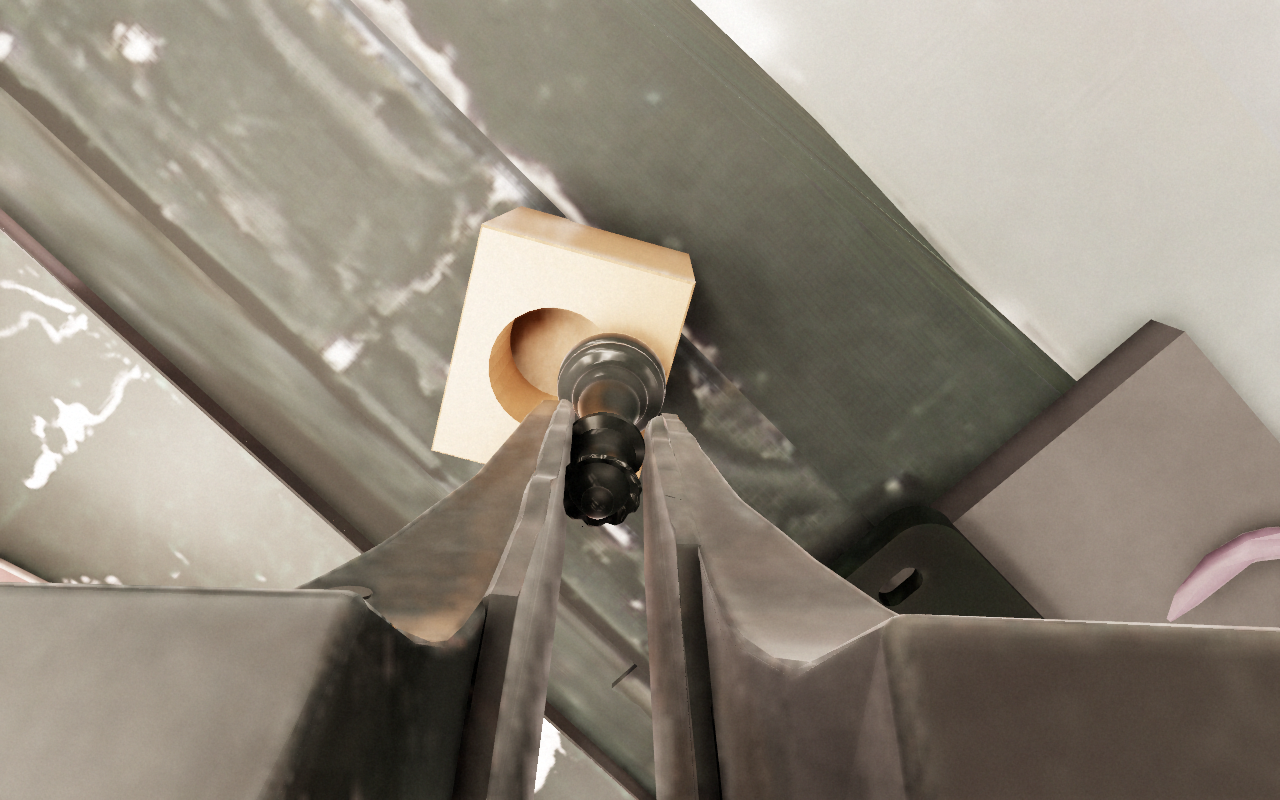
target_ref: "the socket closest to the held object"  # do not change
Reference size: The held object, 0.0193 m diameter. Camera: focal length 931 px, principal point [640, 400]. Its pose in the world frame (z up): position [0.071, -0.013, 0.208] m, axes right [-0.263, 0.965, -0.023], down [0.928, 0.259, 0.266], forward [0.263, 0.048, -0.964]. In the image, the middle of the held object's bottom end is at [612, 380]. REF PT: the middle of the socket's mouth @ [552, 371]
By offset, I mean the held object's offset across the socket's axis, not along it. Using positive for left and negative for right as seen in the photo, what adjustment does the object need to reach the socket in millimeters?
+11 mm

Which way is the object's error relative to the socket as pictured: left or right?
Right

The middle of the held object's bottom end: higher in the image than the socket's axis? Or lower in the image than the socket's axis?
lower

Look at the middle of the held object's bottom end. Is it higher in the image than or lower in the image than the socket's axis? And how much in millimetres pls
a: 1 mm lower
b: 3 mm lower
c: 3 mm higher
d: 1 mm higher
a

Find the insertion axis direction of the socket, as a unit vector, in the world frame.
[0.00, 0.00, -1.00]

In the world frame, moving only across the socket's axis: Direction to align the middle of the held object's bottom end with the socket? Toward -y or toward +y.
-y

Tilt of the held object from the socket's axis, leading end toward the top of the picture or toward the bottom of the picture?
up

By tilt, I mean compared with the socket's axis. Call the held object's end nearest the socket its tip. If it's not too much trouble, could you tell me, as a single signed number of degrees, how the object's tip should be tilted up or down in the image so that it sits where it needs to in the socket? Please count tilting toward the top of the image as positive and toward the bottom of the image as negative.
-12°

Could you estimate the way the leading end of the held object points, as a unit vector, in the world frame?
[-0.20, -0.05, -0.98]

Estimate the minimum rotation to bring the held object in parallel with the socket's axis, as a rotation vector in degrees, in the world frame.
[3, -11, 0]

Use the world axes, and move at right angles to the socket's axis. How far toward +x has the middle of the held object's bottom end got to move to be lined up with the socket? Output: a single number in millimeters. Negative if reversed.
+2
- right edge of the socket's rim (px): [617, 371]
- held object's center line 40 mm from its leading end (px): [597, 504]
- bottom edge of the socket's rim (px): [554, 433]
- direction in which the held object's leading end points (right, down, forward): [0.03, -0.46, 0.89]
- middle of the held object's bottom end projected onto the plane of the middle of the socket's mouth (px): [613, 377]
